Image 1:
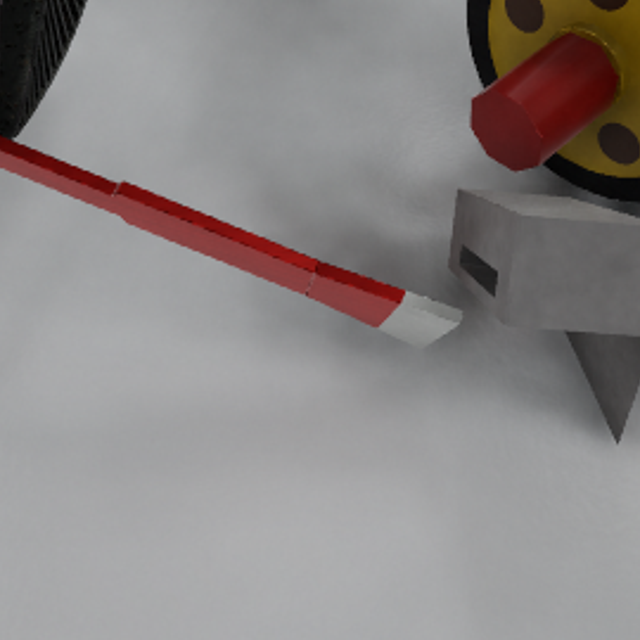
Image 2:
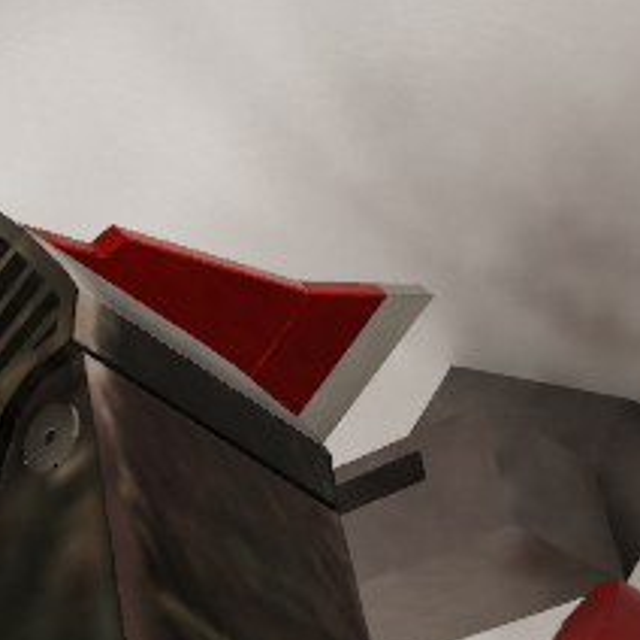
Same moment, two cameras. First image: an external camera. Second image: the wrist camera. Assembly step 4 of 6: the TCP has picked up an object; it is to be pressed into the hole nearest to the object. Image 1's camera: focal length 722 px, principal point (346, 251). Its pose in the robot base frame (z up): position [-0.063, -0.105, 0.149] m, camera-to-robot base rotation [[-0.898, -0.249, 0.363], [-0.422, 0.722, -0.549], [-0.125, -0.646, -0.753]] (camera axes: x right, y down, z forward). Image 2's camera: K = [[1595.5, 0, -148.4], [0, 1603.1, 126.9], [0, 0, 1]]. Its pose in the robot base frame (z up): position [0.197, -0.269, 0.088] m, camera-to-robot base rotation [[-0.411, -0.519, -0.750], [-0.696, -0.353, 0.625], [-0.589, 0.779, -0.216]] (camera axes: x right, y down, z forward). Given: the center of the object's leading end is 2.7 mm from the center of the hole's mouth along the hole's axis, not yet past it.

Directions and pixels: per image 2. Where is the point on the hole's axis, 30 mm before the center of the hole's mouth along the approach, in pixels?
(199, 432)

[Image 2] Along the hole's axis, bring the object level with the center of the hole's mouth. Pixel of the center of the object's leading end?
(382, 371)

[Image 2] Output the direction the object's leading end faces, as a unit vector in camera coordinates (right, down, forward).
[0.70, 0.22, 0.68]

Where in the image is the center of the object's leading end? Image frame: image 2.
(371, 365)

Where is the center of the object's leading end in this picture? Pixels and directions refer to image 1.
(441, 331)

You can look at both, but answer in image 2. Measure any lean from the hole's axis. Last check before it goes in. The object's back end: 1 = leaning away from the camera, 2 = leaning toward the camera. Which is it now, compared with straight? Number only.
2

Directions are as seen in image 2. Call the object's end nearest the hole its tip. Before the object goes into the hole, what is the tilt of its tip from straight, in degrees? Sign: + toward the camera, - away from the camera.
-16°

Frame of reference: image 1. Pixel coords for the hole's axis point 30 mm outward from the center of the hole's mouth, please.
(323, 255)

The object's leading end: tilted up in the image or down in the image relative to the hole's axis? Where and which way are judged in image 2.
Up

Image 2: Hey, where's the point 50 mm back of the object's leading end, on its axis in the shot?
(183, 318)

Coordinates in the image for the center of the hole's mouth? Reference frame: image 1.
(476, 268)

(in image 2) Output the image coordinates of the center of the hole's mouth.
(338, 500)

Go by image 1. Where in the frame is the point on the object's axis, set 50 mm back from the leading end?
(224, 243)

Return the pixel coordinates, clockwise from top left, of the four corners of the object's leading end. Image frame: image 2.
(419, 283), (435, 295), (323, 444), (309, 431)

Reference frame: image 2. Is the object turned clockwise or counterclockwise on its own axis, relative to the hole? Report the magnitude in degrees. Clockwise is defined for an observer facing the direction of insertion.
Counterclockwise, 29°

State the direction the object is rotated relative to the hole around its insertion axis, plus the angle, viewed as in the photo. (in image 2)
counterclockwise, 29°

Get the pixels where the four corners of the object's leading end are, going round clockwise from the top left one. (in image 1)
(426, 338), (464, 310), (460, 324), (422, 350)

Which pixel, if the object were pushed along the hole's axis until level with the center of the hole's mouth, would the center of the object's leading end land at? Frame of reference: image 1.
(454, 332)
